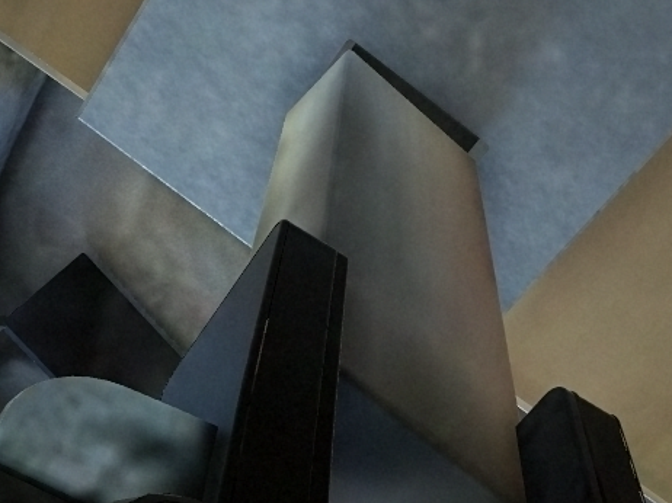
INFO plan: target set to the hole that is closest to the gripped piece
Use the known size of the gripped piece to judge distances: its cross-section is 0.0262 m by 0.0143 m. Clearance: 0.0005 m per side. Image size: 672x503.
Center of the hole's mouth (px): (391, 130)
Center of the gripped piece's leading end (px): (382, 138)
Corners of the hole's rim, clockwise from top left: (349, 37), (491, 146), (431, 218), (294, 113)
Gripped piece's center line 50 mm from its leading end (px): (376, 320)
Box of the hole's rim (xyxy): [294, 37, 491, 218]
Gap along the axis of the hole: 5 mm
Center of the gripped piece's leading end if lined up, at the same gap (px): (384, 140)
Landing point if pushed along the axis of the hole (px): (389, 128)
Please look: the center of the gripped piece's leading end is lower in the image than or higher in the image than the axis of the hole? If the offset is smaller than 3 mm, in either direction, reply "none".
none
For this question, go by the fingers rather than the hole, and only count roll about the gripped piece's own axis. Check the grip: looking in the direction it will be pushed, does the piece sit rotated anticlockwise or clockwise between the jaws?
It sits rotated clockwise between the jaws.
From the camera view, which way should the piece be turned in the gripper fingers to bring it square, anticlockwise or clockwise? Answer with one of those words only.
anticlockwise
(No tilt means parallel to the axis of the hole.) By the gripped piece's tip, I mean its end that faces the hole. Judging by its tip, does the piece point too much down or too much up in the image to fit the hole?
up
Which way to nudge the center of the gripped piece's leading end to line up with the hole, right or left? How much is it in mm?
0 mm
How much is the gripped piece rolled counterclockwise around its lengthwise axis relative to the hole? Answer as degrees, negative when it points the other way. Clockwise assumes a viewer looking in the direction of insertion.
-7.7
